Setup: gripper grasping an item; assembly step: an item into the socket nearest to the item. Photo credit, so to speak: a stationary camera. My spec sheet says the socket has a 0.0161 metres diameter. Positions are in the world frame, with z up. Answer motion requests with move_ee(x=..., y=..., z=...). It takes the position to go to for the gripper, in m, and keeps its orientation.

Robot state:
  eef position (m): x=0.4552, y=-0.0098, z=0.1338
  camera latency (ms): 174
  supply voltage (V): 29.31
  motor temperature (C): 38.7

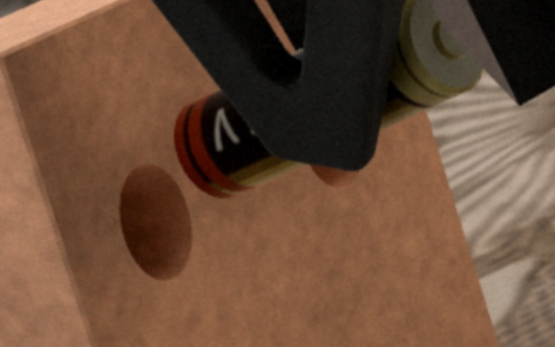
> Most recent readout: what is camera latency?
174 ms
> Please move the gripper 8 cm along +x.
move_ee(x=0.5352, y=-0.0098, z=0.1338)
